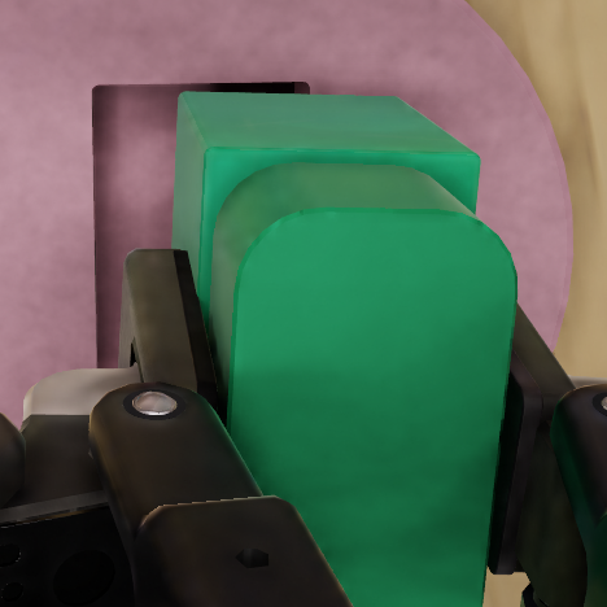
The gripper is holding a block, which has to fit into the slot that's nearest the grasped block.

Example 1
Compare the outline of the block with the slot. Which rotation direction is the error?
Clockwise
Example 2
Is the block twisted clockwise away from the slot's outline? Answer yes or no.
Yes
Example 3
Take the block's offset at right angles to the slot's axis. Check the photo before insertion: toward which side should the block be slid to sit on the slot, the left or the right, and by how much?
The left, 10.4 mm
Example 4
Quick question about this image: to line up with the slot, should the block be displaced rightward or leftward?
It should be displaced leftward.
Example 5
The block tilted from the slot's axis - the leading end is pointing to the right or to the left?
Left
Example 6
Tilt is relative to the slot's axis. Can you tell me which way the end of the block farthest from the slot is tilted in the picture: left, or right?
Right
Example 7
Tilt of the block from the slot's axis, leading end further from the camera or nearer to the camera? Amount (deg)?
Further, 6°
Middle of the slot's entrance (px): (198, 283)
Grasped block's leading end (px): (276, 308)
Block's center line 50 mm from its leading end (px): (345, 458)
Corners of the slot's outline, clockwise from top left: (91, 85), (310, 81), (294, 462), (98, 464)
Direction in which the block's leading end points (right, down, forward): [0.00, -0.25, 0.97]
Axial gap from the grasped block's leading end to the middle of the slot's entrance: 12.5 mm
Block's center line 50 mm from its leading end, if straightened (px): (332, 500)
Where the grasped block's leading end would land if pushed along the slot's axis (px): (266, 274)
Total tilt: 6°
